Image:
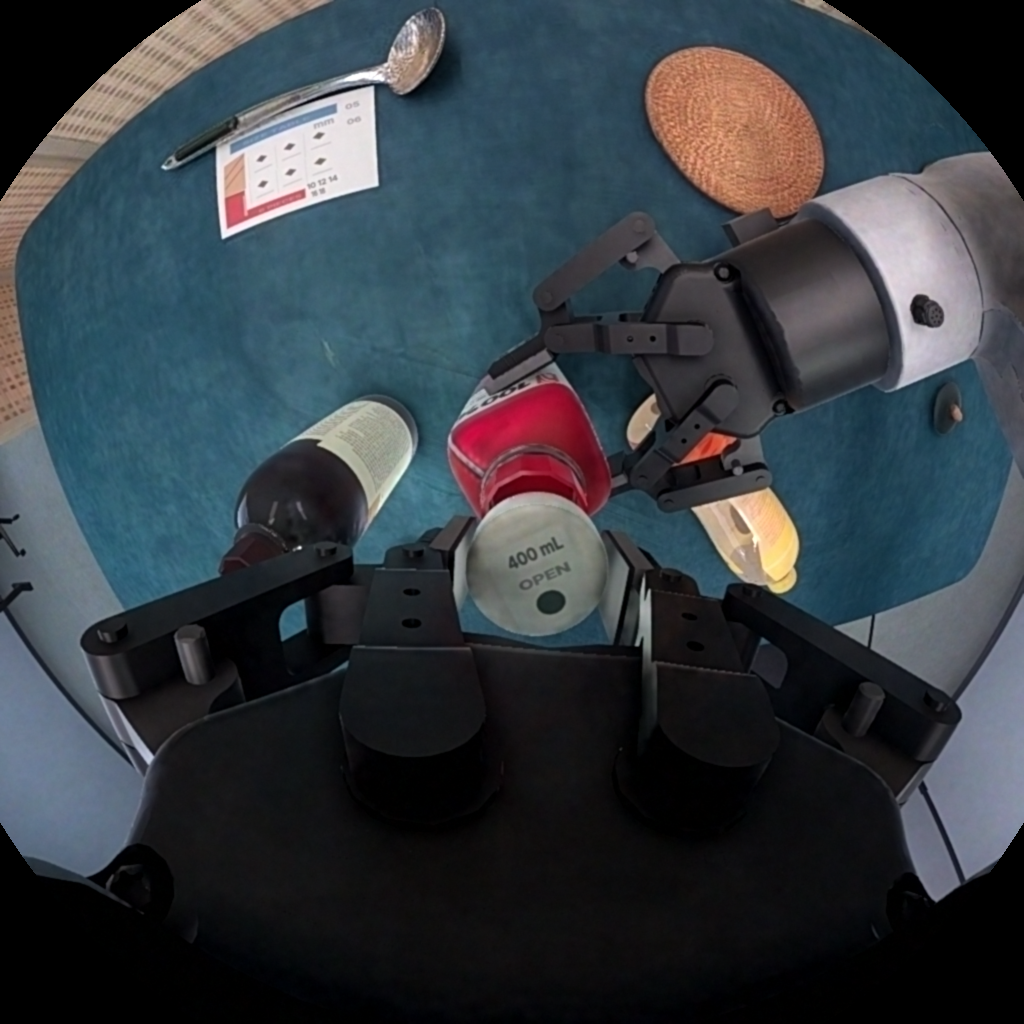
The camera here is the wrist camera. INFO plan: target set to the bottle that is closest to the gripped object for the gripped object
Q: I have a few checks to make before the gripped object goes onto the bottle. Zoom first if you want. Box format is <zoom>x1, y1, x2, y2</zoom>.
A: <zoom>410, 430, 650, 670</zoom>
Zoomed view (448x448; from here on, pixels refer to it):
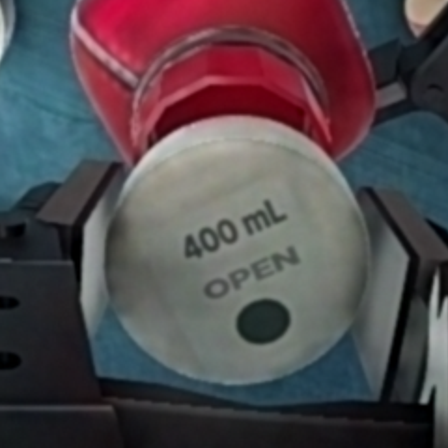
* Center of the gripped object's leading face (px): (235, 232)
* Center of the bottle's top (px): (232, 168)
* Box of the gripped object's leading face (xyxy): [117, 114, 354, 340]
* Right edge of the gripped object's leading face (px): (354, 226)
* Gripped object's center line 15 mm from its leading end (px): (236, 264)
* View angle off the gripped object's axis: 19°
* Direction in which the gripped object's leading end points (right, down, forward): [0.05, -0.22, 0.97]
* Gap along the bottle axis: 7 mm
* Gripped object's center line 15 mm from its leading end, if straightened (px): (238, 287)
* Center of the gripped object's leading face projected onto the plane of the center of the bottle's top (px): (234, 209)

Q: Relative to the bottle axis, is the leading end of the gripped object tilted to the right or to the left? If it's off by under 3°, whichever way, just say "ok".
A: ok

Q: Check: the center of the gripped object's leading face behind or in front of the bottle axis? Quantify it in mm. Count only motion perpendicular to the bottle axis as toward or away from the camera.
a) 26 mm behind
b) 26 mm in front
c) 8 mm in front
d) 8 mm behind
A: d

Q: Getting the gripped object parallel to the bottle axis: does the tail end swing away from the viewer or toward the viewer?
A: Away

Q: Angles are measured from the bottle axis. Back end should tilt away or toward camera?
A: away
